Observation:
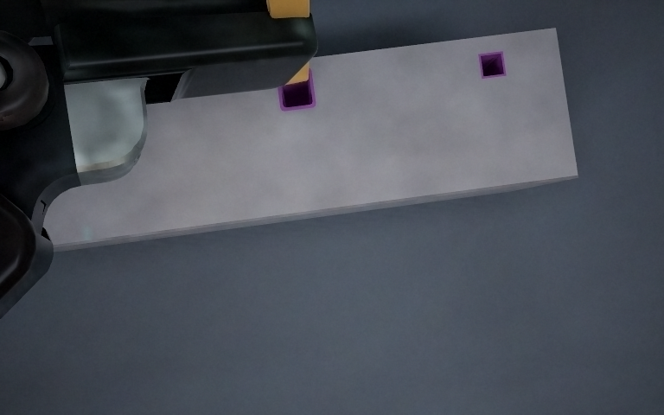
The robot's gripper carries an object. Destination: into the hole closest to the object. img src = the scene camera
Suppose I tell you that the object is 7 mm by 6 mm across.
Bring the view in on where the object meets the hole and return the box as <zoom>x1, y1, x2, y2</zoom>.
<zoom>240, 30, 340, 130</zoom>
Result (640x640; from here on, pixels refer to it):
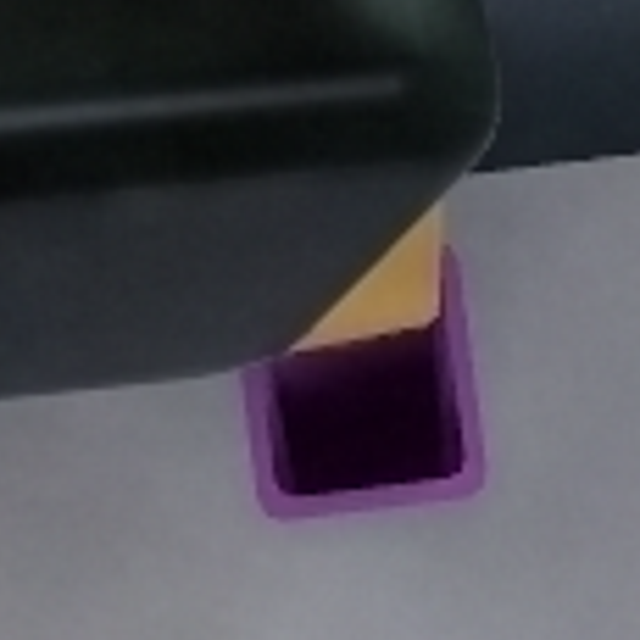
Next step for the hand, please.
Twist the object 4.6° clockwise, as seen from its rear end. Then guide it straight in.
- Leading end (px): (334, 238)
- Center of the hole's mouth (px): (358, 380)
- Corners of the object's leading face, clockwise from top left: (225, 155), (399, 120), (443, 320), (268, 356)
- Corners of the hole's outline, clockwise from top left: (248, 285), (439, 262), (467, 475), (277, 499)
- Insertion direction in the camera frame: [-0.03, 0.04, 1.00]
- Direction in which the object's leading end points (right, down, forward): [-0.04, 0.04, 1.00]
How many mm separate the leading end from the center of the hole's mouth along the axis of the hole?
Hard to tell from nearly end-on: probably 16 to 32 mm. A side view would settle it.
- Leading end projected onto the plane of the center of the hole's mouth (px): (351, 380)
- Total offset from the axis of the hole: 0 mm
